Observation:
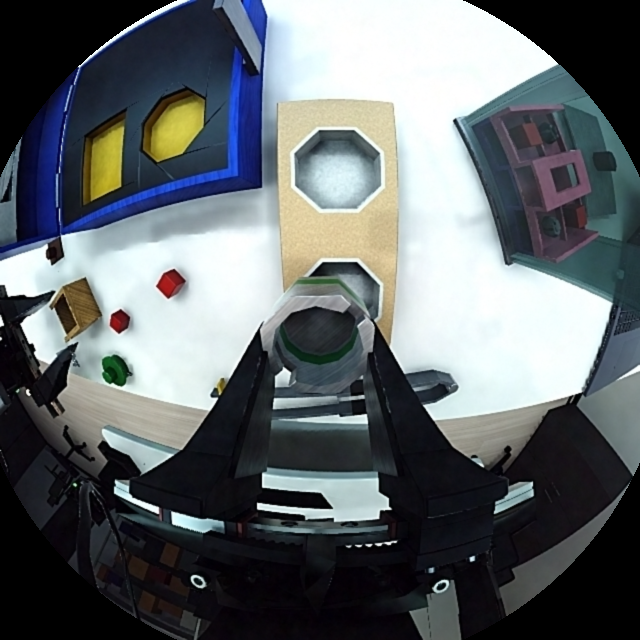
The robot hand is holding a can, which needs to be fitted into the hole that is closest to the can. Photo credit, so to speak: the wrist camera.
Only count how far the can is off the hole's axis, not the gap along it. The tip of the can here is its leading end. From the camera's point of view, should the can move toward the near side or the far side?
Toward the near side.

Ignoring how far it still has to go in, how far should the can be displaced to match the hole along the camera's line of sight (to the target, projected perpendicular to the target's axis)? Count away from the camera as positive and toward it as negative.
-3 mm

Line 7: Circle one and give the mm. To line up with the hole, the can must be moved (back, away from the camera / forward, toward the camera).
Forward, toward the camera, 3 mm

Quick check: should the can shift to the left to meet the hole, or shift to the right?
It should shift to the right.

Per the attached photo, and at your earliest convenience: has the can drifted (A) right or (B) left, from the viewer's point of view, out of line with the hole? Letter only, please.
B
